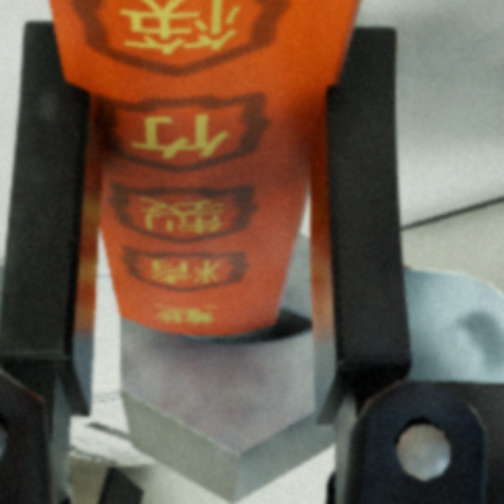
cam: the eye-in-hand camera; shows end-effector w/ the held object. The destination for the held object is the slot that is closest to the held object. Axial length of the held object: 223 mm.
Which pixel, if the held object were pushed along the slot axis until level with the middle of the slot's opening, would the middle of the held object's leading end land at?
(197, 325)

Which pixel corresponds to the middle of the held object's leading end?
(197, 321)

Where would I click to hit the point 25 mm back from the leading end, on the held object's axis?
(198, 284)

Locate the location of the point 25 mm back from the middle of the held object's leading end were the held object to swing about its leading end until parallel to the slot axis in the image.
(197, 274)

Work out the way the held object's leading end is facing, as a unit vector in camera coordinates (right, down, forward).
[0.04, 0.29, 0.96]

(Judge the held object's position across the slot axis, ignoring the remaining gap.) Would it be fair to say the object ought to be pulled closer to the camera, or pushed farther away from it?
pushed

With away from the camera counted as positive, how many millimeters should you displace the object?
0.9 mm

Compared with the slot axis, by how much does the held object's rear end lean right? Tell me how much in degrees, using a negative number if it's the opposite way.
1

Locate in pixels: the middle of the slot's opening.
(237, 322)

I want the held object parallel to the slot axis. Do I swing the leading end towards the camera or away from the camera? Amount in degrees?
4 degrees towards

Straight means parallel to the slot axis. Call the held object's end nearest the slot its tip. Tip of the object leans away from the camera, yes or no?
Yes

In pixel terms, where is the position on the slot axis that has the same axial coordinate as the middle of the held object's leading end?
(237, 318)

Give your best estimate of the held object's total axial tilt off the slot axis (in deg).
4
